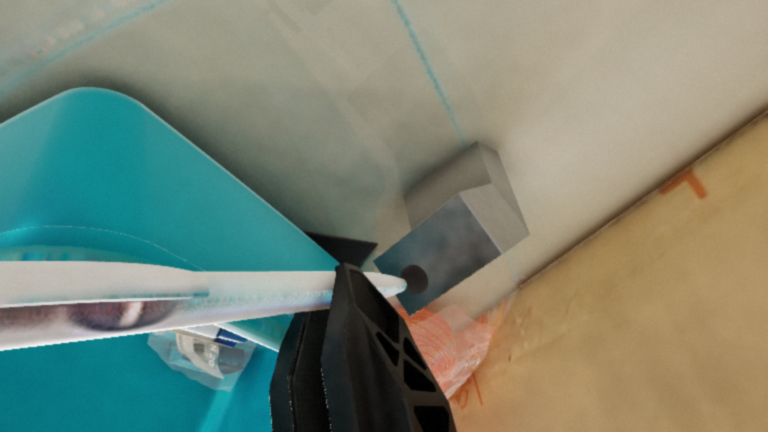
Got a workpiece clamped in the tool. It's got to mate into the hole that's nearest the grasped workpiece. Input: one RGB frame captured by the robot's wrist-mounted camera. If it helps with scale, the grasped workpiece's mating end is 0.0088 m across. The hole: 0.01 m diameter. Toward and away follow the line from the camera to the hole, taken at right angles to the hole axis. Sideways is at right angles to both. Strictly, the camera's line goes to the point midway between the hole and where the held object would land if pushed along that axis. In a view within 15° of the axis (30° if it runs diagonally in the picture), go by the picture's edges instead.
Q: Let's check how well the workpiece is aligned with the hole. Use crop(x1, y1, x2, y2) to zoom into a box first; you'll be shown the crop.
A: crop(350, 240, 450, 340)
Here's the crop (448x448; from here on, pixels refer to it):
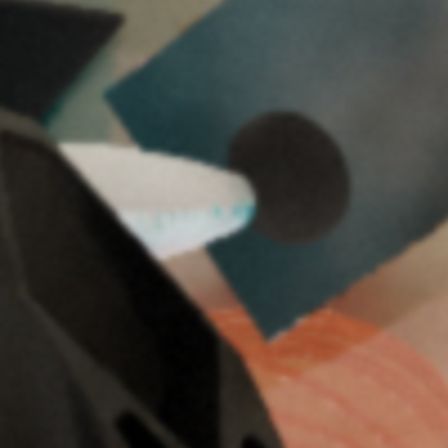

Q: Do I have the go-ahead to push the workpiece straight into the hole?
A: Not yet. Tilt the workpiece's rear end 13° toward the bottom of the picture, pivoting on its leading end. Move the workpiece 0.2 cm to the near side. Then guide it straight in.

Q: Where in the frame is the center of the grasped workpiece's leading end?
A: [236, 200]

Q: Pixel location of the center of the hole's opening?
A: [287, 178]

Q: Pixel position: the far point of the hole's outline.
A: [235, 207]

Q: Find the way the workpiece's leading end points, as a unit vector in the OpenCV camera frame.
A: [0.57, 0.08, 0.82]

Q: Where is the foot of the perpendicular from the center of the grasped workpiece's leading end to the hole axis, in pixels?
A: [263, 191]

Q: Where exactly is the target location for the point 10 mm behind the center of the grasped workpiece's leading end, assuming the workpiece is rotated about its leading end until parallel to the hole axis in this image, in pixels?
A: [169, 238]

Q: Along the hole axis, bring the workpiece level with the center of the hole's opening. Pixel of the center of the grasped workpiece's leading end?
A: [261, 187]

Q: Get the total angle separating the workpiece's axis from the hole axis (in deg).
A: 13°
